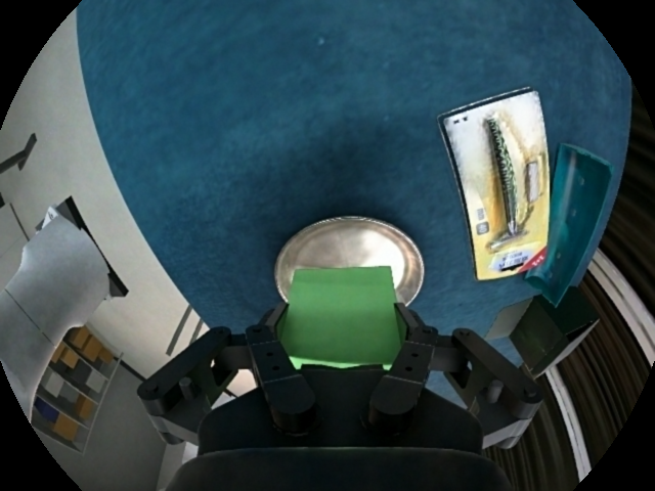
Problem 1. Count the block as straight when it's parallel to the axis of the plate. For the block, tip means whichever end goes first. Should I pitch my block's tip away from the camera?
No.

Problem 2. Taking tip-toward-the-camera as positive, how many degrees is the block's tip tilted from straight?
-3 degrees

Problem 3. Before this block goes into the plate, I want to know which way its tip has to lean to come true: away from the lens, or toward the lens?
Toward the lens

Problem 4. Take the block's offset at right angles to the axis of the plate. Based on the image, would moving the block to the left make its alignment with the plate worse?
Yes

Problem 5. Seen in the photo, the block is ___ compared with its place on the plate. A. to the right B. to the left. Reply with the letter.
B

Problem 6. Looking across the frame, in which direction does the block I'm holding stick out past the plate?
To the left.

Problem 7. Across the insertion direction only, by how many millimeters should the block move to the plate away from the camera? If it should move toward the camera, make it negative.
+12.6 mm
